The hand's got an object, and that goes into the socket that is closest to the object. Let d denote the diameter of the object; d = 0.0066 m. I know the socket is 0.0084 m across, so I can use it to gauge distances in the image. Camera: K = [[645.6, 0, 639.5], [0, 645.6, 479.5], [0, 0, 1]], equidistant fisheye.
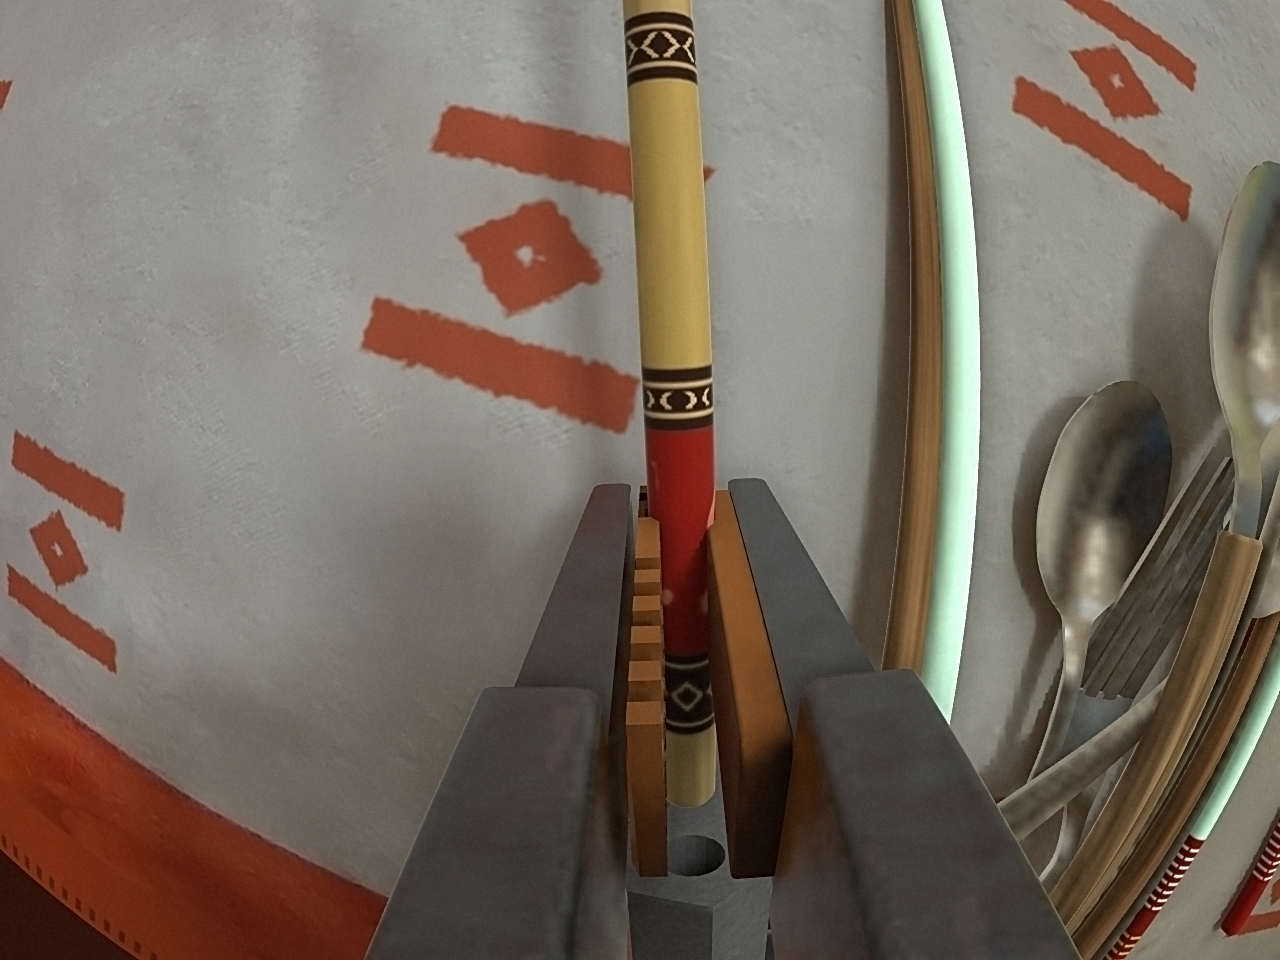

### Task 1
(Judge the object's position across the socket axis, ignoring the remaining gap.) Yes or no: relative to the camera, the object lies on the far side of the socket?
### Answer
Yes
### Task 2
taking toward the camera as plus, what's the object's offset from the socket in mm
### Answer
-3 mm
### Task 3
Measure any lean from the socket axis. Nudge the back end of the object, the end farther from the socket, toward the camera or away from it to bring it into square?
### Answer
Away from it
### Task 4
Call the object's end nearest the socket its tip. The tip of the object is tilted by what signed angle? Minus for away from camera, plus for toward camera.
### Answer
-10.8°
